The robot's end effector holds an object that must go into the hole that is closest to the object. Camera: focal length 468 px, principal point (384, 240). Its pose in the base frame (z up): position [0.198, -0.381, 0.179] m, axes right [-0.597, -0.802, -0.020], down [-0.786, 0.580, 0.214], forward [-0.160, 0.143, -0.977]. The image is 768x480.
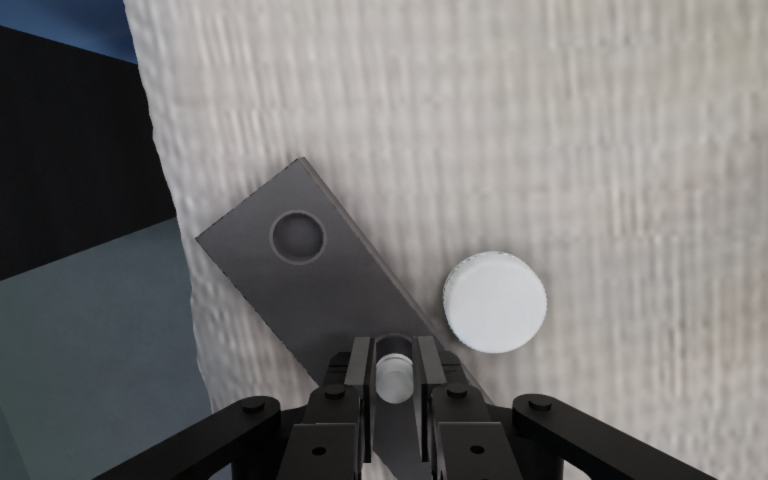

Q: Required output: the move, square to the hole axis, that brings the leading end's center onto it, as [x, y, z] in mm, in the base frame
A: [-2.0, 2.0, 0.0]
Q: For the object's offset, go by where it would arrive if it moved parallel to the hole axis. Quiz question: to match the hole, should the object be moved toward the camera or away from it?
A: Away from it
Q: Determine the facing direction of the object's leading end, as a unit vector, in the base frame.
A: [0.00, -0.01, -1.00]
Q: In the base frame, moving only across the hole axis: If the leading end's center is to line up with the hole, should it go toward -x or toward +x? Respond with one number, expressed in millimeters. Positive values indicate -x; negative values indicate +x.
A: 2.0
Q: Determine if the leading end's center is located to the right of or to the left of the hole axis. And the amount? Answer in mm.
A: Right, 0.4 mm
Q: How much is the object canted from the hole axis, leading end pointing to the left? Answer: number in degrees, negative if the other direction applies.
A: 0
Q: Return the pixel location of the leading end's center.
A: (395, 371)
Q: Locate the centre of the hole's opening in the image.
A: (393, 358)
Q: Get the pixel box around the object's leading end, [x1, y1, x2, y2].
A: [374, 353, 415, 389]
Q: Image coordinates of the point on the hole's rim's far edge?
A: (393, 380)
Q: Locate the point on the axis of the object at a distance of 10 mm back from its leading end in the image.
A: (395, 387)
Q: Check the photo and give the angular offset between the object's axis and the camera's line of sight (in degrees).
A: 29 degrees
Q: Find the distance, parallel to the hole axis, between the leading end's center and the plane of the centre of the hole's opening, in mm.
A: 15.9 mm
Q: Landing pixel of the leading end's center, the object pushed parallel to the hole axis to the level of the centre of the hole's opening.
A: (394, 351)
